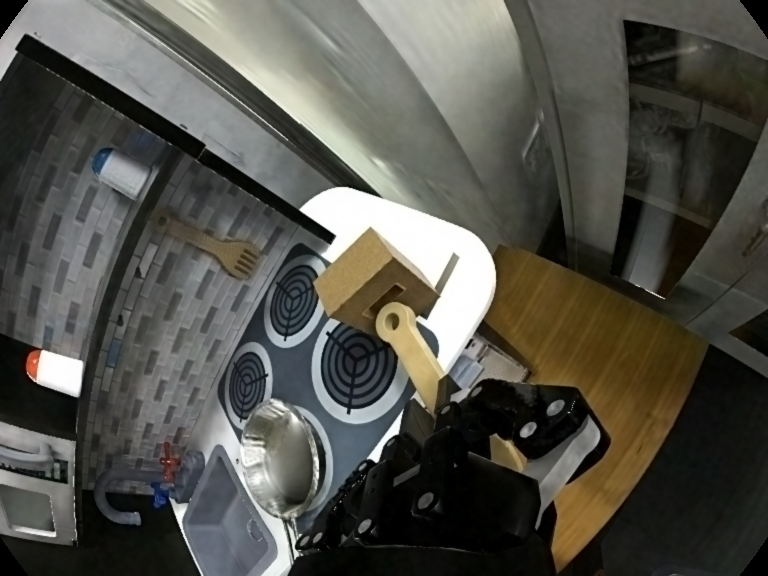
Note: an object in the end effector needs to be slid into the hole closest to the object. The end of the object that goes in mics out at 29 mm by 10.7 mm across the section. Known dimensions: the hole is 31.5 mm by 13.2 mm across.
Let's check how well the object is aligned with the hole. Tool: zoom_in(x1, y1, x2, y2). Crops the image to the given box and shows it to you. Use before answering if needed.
zoom_in(350, 250, 510, 410)
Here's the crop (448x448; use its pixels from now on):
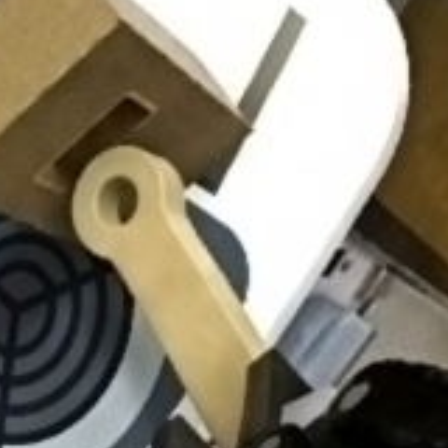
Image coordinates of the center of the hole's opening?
(95, 144)
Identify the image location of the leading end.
(102, 164)
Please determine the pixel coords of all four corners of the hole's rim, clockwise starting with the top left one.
(36, 175), (127, 94), (152, 112), (65, 189)
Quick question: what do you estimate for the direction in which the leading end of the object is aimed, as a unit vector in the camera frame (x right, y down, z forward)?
[-0.42, -0.67, 0.62]
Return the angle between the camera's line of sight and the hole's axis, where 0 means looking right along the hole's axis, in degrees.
55°
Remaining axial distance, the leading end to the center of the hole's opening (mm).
2.1 mm
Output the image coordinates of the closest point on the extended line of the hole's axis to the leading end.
(98, 149)
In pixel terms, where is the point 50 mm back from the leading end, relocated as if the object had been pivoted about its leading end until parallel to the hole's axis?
(196, 315)
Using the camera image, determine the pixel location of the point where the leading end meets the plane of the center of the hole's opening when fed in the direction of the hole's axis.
(98, 159)
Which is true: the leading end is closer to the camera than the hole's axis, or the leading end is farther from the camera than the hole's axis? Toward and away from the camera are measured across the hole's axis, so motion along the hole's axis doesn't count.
Farther
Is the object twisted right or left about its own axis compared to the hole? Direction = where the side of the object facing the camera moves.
Left
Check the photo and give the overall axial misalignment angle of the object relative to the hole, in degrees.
1°
